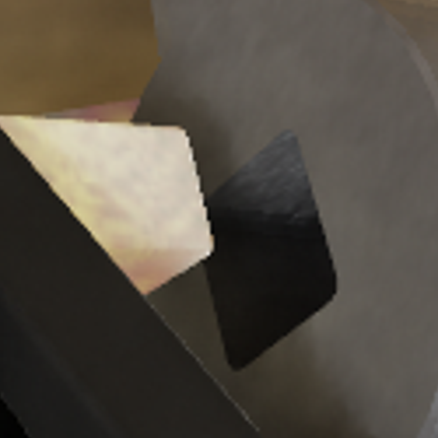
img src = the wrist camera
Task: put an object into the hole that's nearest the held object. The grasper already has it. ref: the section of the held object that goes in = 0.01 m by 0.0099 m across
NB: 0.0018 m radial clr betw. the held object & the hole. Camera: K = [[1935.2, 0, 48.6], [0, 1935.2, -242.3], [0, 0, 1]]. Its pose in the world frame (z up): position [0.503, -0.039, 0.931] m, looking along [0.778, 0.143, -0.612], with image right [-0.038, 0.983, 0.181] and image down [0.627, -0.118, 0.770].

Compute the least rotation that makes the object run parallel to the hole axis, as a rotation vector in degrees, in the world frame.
[2, -1, -4]
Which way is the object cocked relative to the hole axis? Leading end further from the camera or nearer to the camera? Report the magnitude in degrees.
nearer, 2 degrees
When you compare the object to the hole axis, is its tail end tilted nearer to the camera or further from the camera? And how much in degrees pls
further, 2 degrees
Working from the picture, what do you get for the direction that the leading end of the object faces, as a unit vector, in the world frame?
[0.43, 0.90, -0.04]
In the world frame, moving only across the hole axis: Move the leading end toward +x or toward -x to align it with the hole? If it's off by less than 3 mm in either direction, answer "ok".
ok
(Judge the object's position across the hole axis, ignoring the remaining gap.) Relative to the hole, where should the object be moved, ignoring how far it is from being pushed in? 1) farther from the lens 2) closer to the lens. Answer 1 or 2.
2
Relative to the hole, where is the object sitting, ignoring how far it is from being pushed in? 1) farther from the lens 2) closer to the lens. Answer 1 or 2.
1
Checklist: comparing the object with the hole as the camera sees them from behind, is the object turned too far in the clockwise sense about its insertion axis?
Yes
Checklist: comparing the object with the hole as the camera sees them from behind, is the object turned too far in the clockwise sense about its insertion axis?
Yes
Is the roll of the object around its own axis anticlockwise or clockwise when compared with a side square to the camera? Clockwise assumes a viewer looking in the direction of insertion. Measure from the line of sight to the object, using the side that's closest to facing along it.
anticlockwise
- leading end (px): (173, 212)
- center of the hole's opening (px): (261, 250)
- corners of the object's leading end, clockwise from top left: (129, 173), (189, 123), (220, 254), (157, 299)
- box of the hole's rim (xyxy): [189, 123, 343, 376]
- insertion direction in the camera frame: [0.84, 0.21, 0.51]
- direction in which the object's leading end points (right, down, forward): [0.86, 0.14, 0.49]
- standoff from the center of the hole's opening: 7.0 mm
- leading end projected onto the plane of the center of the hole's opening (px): (249, 220)
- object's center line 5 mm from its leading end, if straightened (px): (117, 205)
